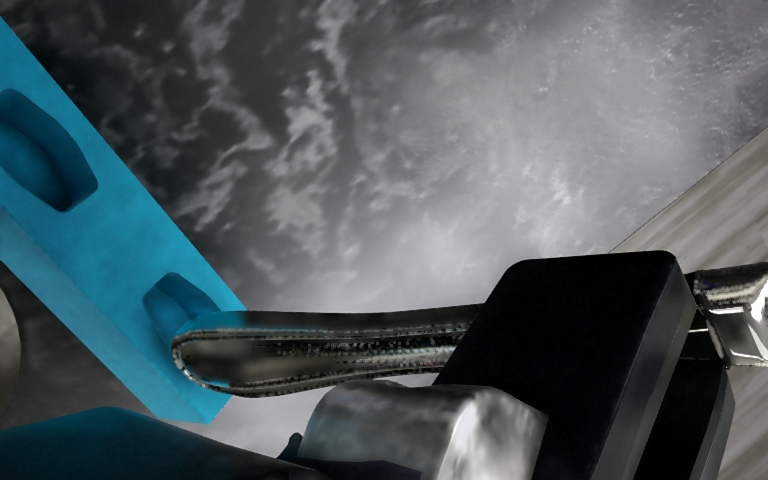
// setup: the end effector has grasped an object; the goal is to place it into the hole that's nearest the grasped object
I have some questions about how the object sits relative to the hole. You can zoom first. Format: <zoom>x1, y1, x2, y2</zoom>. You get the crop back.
<zoom>50, 70, 460, 480</zoom>
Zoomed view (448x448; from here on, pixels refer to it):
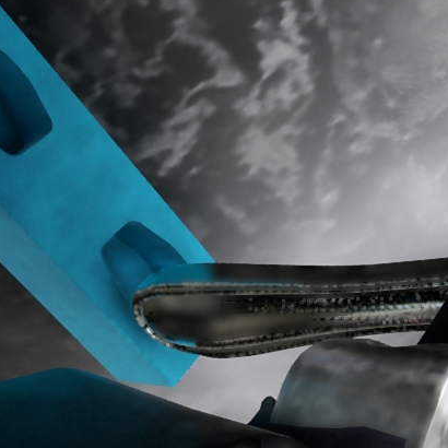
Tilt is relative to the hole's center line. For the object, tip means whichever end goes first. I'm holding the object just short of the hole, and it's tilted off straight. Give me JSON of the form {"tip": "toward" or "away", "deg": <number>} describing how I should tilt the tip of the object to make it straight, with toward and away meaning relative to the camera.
{"tip": "away", "deg": 5}
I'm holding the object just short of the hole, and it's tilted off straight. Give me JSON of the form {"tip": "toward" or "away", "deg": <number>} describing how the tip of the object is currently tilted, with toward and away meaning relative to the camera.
{"tip": "toward", "deg": 5}
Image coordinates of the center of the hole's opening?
(156, 278)
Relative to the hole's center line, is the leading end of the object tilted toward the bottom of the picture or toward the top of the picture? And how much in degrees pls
1° down
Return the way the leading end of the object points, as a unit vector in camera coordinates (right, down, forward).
[-0.74, 0.17, 0.65]
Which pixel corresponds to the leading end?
(150, 316)
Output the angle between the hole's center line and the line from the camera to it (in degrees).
27
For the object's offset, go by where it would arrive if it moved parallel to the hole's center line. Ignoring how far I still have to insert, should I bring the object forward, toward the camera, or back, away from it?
I should bring it back.
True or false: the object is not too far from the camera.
True
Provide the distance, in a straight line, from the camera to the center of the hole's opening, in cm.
15.5 cm
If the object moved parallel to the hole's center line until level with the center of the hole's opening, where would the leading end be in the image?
(144, 316)
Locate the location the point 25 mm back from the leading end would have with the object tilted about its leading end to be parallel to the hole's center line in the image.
(213, 313)
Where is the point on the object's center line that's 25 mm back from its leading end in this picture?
(223, 310)
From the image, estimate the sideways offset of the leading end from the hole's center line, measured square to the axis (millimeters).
8
